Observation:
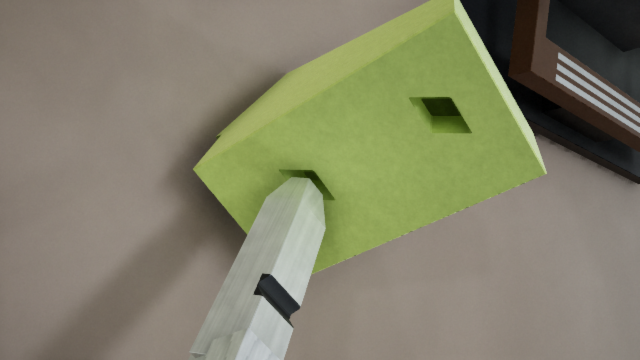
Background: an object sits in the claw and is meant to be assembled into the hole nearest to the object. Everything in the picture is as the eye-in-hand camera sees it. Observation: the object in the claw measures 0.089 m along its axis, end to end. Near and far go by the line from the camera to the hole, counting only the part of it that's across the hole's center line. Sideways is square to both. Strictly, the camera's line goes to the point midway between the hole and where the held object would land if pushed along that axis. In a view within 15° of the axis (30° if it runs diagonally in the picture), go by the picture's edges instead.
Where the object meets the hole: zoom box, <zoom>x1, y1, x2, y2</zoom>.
<zoom>210, 130, 420, 340</zoom>
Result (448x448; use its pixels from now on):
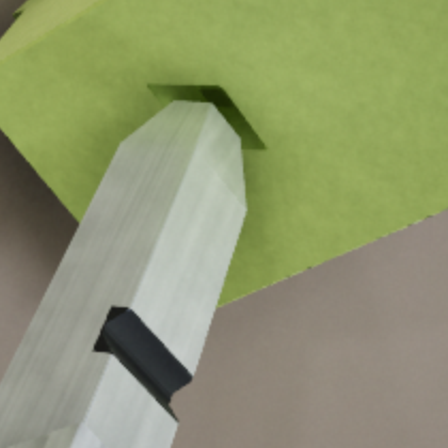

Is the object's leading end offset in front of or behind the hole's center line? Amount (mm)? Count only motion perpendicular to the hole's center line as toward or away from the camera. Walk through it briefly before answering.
Leading end at (207, 118), hole at (207, 117)
Gap along the axis ≈ 3.0 mm
Pushed straight in, it lands at (212, 107)
Its miss has a component of 11.2 px toward the viewer
Scale that way ≈ 6.52 px/mm
Offset = 11.2 / 6.52 = 1.7 mm
=> 1.7 mm in front

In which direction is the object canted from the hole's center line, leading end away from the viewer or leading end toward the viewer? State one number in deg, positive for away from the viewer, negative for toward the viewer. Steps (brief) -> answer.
If it were straight, the object would be seen about 33° from end-on
It's seen about 38° from end-on
Its tail end leans 38 - 33 = 5° away from the viewer, so its leading end points toward the viewer
=> -5

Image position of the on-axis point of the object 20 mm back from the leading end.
(165, 221)

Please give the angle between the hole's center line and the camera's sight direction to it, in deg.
33

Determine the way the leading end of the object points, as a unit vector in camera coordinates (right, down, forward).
[0.21, -0.56, 0.80]

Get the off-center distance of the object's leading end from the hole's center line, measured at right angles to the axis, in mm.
1.7
